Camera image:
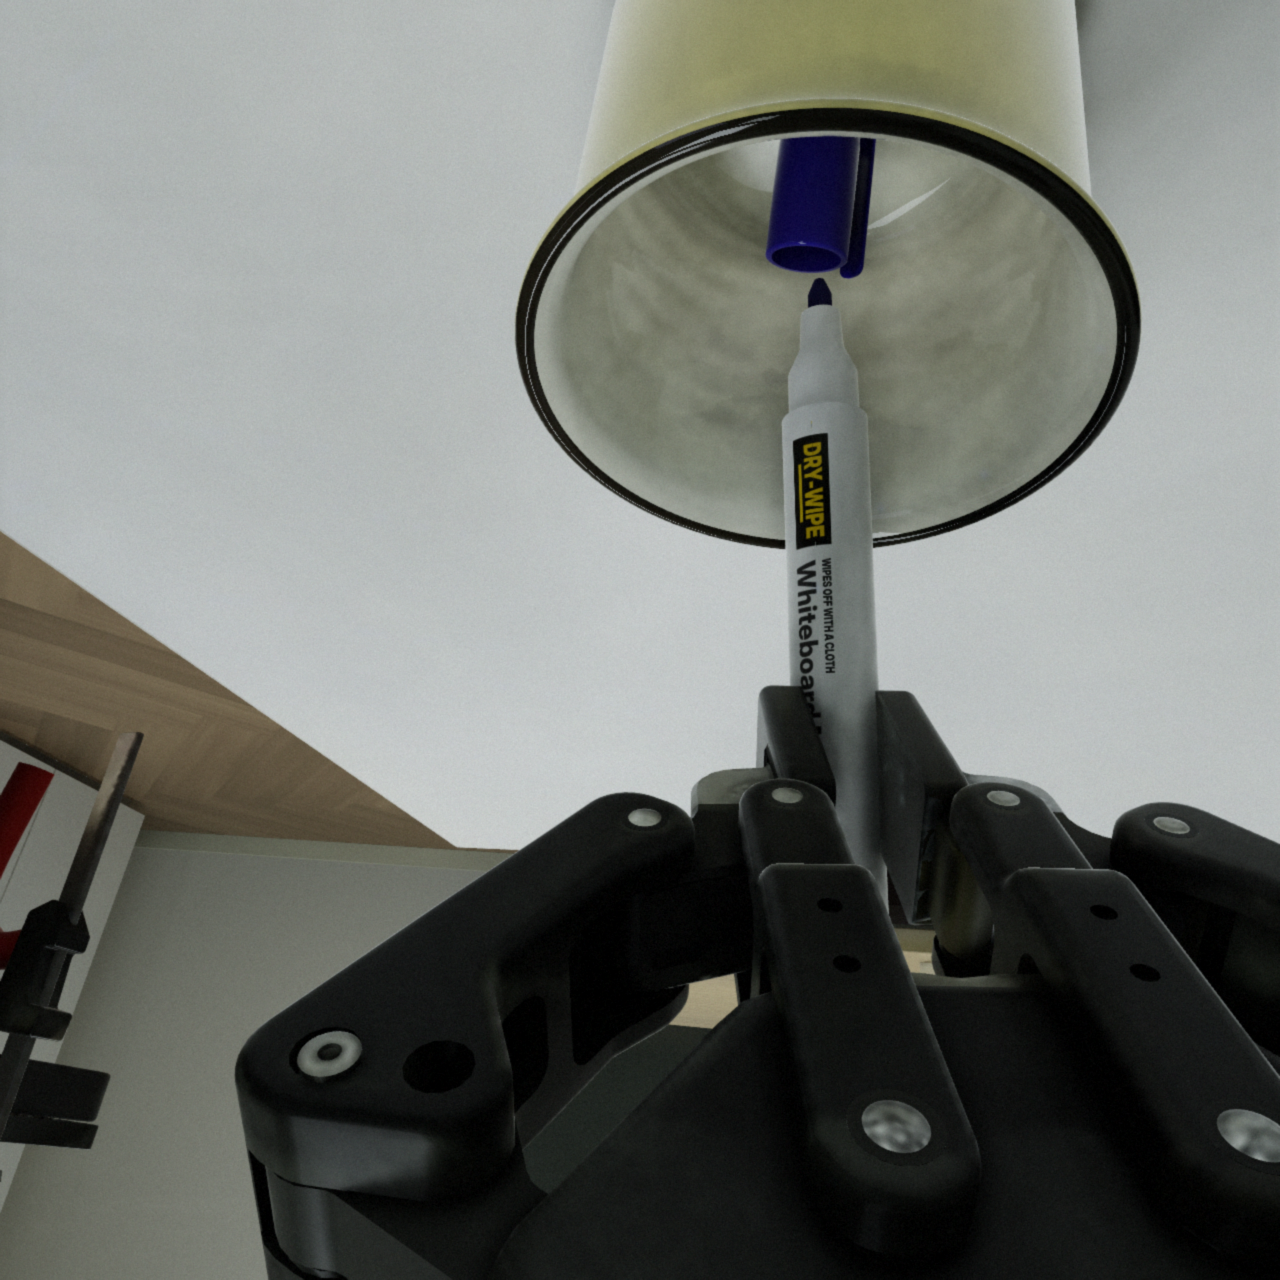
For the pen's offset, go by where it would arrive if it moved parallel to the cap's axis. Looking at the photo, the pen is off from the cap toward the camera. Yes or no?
Yes

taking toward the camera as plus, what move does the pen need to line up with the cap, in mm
-5.0 mm

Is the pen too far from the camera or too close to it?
Too close to the camera, by 5.0 mm.

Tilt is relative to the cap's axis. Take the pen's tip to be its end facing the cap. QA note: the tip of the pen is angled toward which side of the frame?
Left

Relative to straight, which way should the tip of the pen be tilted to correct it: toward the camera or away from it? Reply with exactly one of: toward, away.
toward

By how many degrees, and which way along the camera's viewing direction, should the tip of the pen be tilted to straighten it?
13° toward the camera

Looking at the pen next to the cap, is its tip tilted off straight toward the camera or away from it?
Its tip is tilted off away from the camera.

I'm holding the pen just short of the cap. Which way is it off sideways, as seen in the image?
Right.

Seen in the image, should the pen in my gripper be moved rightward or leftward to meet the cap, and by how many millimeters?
Leftward, 2.9 mm

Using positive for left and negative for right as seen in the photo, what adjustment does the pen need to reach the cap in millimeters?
+2.9 mm
